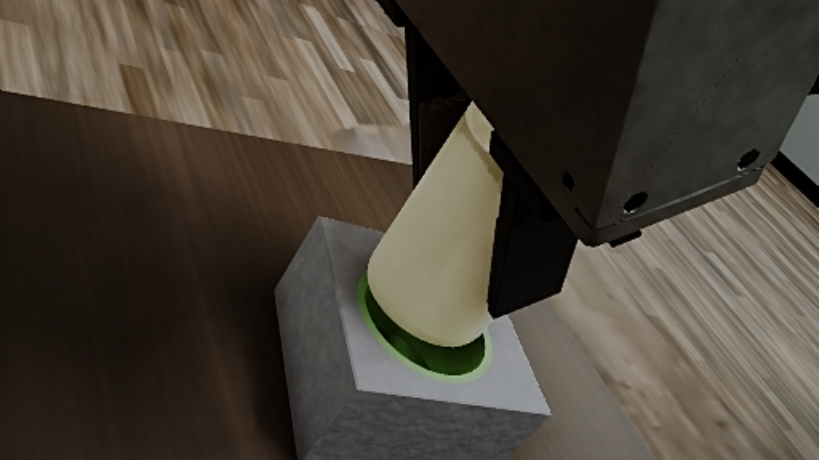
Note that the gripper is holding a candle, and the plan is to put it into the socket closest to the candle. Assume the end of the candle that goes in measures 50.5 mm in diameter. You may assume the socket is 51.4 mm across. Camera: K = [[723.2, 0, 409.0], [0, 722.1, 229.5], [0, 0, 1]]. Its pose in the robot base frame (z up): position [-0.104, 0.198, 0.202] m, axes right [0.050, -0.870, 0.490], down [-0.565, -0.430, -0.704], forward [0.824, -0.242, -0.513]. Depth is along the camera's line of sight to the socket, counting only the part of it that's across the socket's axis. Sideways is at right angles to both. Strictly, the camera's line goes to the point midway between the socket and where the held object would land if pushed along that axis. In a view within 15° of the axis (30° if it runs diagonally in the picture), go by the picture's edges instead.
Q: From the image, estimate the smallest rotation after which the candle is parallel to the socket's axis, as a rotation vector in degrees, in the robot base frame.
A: [1, 0, 0]

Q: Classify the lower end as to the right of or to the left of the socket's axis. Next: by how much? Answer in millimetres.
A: left, 6 mm

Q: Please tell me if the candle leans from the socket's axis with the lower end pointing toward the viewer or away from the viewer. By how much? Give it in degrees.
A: away, 1°

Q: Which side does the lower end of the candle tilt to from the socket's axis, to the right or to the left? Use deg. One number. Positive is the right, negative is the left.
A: 1

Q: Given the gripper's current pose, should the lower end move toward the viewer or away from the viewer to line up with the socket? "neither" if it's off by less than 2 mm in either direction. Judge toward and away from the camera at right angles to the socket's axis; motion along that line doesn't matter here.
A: toward

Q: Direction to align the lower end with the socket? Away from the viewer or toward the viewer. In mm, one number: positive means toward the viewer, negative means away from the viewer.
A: 7

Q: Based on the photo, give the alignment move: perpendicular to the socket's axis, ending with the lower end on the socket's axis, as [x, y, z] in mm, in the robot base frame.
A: [-9.0, -2.6, 0.0]

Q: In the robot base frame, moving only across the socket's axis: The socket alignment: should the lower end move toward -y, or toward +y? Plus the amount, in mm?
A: -y, 3 mm

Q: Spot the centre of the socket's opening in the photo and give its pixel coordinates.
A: [426, 318]

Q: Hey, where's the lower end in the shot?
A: [424, 296]

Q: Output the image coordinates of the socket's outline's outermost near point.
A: [400, 353]

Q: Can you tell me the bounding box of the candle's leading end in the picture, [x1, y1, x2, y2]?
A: [365, 250, 479, 348]

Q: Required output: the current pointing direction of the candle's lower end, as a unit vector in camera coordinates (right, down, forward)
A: [-0.48, 0.71, 0.52]

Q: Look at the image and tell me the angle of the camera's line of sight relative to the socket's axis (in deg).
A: 54°

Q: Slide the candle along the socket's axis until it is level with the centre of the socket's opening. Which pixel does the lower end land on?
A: [421, 300]

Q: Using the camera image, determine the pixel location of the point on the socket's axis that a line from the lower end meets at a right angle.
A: [429, 315]

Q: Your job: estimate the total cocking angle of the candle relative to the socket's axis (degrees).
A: 1°
